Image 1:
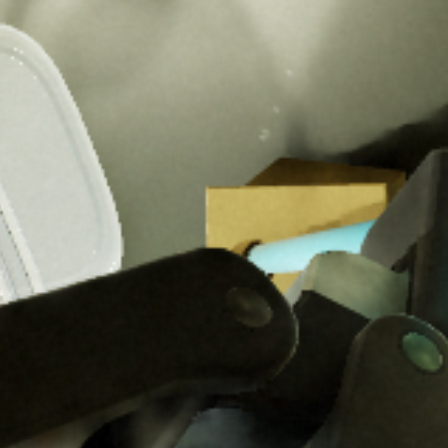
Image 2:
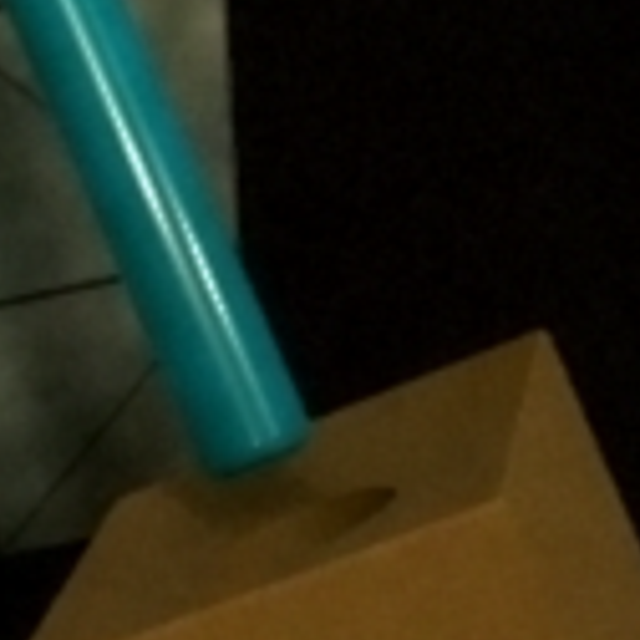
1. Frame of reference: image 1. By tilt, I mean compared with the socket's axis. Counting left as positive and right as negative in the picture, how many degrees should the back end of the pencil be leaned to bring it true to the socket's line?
18°
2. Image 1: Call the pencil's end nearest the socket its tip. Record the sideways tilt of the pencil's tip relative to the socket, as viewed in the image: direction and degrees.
Left, 18°
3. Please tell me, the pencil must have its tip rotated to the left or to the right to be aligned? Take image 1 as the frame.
To the right.
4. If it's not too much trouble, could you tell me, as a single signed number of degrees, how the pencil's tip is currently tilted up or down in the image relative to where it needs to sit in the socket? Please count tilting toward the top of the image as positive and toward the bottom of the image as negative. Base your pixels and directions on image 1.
-3°
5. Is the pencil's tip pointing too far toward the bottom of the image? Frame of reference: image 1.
Yes
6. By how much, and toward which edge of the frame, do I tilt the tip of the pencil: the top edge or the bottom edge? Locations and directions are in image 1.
3° toward the top edge
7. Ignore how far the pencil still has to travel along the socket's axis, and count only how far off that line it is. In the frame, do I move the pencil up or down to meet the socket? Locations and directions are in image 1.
down
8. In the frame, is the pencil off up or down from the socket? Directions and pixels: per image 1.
up
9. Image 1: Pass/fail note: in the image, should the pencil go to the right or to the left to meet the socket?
To the left
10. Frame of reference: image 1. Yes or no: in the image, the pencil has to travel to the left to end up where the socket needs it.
Yes
